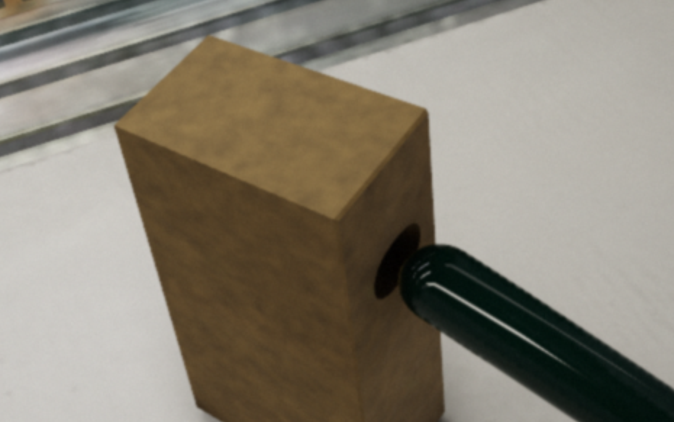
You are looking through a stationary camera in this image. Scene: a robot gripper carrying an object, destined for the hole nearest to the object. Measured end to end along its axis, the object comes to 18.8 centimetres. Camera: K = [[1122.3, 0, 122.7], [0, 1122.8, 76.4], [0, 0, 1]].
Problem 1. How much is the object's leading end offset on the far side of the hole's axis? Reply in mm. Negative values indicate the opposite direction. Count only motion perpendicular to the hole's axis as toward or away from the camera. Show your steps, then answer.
Leading end at [408, 261], hole at [397, 261]
Gap along the axis ≈ 1.7 mm
Pushed straight in, it lands at [399, 257]
Its miss has a component of 0.4 px to the far side
Scale that way ≈ 2.13 px/mm
Offset = 0.4 / 2.13 = 0.2 mm
Final answer: 0.2

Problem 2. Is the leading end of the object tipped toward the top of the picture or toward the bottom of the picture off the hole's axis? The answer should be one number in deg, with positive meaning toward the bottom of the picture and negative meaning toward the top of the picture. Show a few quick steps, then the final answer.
Leading end at [408, 261]
30 mm back along its center line: [565, 366]
If it were straight, that would be at [579, 335]
The difference has a component of 33.7 px toward the bottom of the picture
At about 6.33 px/mm, that's 33.7 / 6.33 = 5.3 mm
Its rear end leans asin(5.3 / 30) = 10° that way, so its leading end points toward the top of the picture
Final answer: -10

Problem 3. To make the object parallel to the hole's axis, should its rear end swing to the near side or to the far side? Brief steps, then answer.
If it were straight, the object would be seen about 69° from end-on
It's seen about 74° from end-on
Its rear end leans 74 - 69 = 5° to the far side, so its leading end points to the near side
Final answer: near side
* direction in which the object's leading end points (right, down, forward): [-0.70, -0.47, 0.54]
